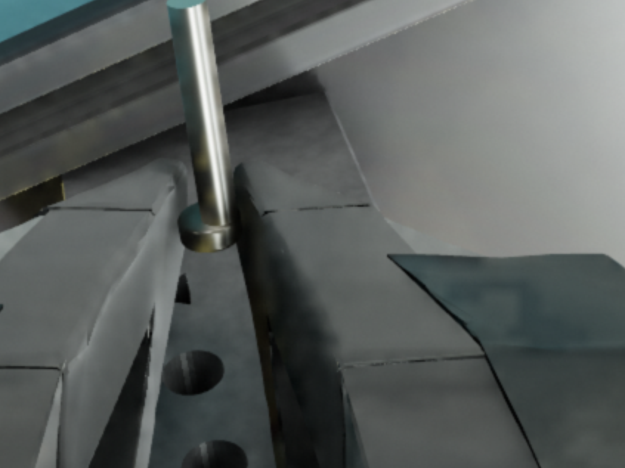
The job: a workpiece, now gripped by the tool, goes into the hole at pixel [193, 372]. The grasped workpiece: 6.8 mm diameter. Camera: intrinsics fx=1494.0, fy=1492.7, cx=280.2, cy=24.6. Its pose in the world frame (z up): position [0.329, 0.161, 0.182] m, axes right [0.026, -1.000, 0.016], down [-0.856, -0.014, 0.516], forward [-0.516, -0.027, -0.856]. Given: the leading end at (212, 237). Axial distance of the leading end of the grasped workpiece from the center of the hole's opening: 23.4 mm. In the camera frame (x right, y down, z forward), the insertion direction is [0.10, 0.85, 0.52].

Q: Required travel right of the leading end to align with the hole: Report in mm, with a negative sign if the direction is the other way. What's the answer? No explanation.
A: -4.6

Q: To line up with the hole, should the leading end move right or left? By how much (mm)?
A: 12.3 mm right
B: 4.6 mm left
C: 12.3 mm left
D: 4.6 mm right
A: B

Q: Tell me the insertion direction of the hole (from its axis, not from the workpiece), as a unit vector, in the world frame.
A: [-0.99, -0.13, 0.00]

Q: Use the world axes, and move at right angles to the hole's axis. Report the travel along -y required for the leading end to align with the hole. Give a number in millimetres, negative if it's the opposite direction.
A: -5.2

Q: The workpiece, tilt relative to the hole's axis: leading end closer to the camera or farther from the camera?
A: closer

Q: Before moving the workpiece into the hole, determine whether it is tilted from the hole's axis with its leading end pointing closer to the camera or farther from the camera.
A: closer

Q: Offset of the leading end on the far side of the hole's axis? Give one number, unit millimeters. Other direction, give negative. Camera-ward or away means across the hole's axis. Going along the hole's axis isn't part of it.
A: -4.9

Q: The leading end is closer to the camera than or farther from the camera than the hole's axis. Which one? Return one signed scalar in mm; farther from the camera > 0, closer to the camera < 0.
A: -4.9

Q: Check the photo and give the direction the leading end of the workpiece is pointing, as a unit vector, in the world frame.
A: [-0.98, -0.14, 0.12]

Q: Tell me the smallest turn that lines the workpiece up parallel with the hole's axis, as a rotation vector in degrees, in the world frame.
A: [1, -7, -1]
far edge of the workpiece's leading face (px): (208, 221)
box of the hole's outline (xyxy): [162, 350, 224, 395]
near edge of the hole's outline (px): (196, 394)
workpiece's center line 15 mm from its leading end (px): (192, 115)
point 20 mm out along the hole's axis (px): (170, 241)
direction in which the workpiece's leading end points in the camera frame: [0.11, 0.91, 0.40]
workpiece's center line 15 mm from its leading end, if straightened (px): (194, 124)
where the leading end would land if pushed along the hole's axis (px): (236, 394)
